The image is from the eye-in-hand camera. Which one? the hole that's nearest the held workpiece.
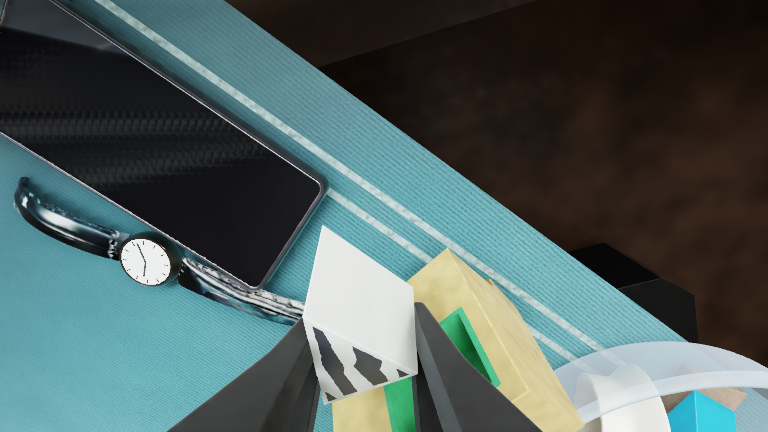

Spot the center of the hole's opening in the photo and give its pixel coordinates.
(430, 374)

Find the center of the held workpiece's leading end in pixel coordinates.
(369, 345)

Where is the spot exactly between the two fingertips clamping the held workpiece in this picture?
(370, 314)

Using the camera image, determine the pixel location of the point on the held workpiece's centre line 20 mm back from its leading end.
(324, 323)

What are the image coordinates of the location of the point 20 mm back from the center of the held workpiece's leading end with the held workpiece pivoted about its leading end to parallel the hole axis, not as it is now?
(324, 323)

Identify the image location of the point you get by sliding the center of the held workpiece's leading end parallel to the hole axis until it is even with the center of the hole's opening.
(424, 373)

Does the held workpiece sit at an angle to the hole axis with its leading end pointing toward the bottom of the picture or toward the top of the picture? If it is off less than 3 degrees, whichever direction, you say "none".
none

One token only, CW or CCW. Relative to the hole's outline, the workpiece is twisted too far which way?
CW

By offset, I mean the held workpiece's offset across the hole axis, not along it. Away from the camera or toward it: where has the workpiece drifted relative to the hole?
Away from it

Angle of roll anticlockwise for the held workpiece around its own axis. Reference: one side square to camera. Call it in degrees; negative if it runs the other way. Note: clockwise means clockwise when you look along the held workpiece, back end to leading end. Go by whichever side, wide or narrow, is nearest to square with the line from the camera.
33
